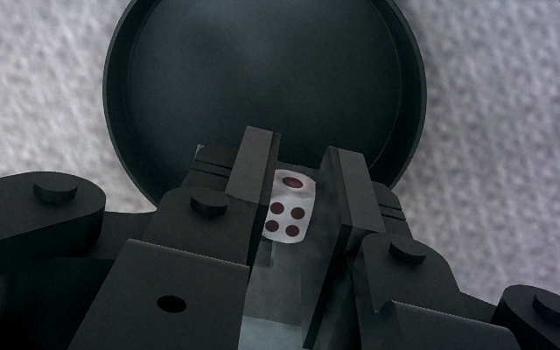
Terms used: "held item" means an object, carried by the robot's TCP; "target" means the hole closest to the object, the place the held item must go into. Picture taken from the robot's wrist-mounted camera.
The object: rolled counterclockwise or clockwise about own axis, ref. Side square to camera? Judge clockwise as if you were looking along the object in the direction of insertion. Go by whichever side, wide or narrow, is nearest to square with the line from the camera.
Counterclockwise
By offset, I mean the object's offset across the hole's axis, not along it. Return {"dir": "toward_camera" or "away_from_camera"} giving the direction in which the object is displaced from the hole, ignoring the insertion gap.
{"dir": "away_from_camera"}
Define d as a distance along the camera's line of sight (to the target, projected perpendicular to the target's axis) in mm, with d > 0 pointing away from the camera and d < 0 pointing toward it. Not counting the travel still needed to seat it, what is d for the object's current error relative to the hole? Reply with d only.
2.0
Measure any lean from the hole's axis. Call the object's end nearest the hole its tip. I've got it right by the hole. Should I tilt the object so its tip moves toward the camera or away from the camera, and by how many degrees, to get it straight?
Tip away from the camera, 14°
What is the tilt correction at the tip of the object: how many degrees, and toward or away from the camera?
14° away from the camera
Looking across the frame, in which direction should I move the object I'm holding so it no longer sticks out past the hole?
To the left.
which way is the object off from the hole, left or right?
right
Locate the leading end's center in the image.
(279, 228)
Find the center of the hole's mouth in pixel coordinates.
(245, 238)
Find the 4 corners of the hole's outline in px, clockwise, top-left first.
(220, 211), (278, 223), (273, 268), (210, 255)
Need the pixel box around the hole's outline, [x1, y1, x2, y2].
[210, 211, 278, 268]
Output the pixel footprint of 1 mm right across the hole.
4.8
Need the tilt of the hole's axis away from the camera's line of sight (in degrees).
43
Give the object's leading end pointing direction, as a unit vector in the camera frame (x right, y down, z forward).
[-0.24, 0.86, 0.45]
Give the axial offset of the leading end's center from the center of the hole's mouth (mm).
3.5
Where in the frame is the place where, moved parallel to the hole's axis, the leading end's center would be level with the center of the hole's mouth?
(275, 239)
